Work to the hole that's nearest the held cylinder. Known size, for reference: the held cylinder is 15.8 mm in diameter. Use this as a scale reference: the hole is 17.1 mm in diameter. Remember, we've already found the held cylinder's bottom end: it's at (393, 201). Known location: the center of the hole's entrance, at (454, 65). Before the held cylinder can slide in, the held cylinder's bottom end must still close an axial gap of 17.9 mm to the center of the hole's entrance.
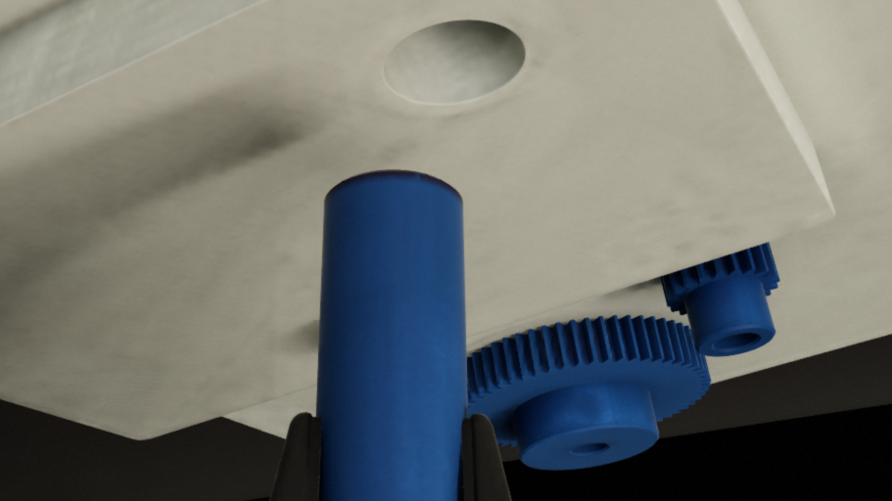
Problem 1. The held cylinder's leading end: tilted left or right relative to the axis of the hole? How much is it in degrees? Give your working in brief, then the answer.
Leading end at (393, 201)
30 mm back along its center line: (391, 459)
If it were straight, that would be at (427, 456)
The difference has a component of 35.4 px left
At about 9.76 px/mm, that's 35.4 / 9.76 = 3.6 mm
Its back end leans asin(3.6 / 30) = 7° that way, so its leading end points right
So: 7° right
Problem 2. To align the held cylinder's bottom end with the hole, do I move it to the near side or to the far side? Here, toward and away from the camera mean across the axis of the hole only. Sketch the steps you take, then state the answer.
Leading end at (393, 201), hole at (454, 65)
Gap along the axis ≈ 17.9 mm
Pushed straight in, it lands at (377, 72)
Its miss has a component of 4.2 px to the near side
Scale that way ≈ 4.71 px/mm
Offset = 4.2 / 4.71 = 0.9 mm
So: far side
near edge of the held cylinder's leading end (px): (386, 167)
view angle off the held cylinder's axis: 62°
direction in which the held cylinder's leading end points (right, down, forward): [0.00, -0.89, 0.46]
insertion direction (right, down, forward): [-0.12, -0.88, 0.46]
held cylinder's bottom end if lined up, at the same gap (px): (475, 192)
